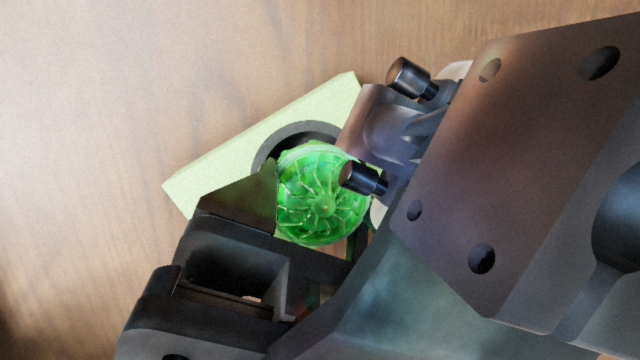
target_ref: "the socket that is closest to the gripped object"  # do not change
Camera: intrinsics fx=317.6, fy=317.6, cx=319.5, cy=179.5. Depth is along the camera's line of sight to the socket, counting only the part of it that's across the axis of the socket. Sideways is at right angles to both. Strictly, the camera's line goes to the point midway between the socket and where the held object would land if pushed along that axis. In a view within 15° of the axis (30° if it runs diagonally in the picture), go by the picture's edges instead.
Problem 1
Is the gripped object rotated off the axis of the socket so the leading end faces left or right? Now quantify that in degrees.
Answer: left, 1.1°

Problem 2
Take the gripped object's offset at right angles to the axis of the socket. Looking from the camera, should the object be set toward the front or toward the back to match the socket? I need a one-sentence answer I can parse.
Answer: It should be set toward the front.

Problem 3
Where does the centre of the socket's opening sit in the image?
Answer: [310, 179]

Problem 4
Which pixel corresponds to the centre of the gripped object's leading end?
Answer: [313, 185]

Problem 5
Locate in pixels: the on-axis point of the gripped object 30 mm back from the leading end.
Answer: [323, 203]

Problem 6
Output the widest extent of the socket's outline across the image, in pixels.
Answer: 96 px

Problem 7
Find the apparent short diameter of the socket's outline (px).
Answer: 91 px

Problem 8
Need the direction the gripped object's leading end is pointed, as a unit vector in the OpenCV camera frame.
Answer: [-0.17, -0.27, 0.95]

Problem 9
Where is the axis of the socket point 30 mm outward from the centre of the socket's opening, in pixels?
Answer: [318, 197]

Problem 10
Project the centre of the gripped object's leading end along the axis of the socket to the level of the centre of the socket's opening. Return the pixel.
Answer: [312, 184]

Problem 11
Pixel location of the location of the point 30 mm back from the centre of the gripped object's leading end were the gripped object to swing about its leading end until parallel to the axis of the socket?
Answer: [322, 204]
